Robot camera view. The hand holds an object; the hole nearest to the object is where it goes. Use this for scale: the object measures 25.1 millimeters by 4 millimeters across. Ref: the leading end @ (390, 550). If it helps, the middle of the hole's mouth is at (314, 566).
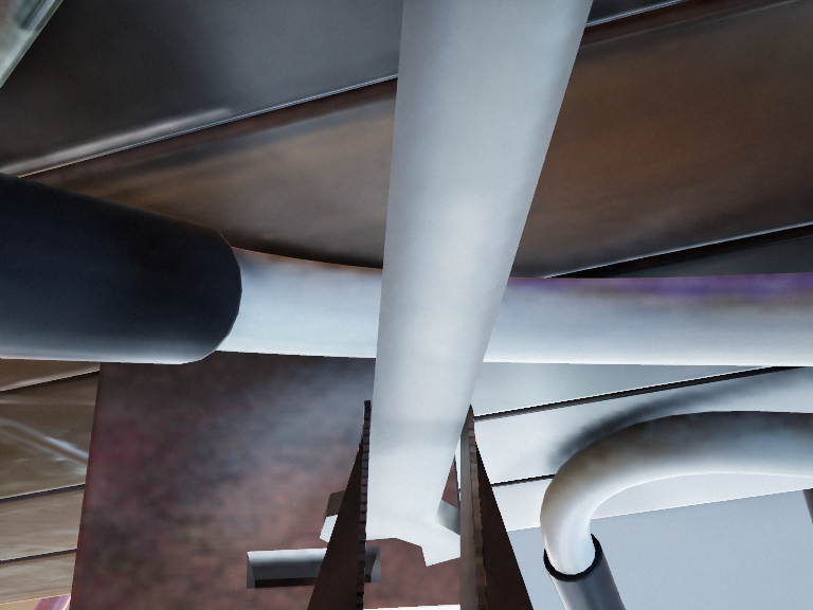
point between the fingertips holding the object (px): (416, 402)
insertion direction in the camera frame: [-0.10, 0.50, 0.86]
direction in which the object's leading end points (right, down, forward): [-0.08, 0.54, 0.83]
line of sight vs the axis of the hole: 12°
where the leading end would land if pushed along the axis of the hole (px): (377, 586)
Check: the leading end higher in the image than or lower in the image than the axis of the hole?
lower
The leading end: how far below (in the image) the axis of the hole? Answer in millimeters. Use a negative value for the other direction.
+3.9
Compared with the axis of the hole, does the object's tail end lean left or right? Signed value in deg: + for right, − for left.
-1
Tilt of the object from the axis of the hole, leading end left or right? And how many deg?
1° right
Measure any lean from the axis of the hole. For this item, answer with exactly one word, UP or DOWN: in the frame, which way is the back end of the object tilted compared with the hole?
UP
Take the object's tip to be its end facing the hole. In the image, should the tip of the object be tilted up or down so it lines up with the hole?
up
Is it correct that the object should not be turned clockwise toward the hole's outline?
Yes
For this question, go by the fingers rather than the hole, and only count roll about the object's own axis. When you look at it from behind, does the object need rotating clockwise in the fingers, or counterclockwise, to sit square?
counterclockwise
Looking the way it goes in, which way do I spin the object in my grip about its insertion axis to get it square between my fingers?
Counterclockwise
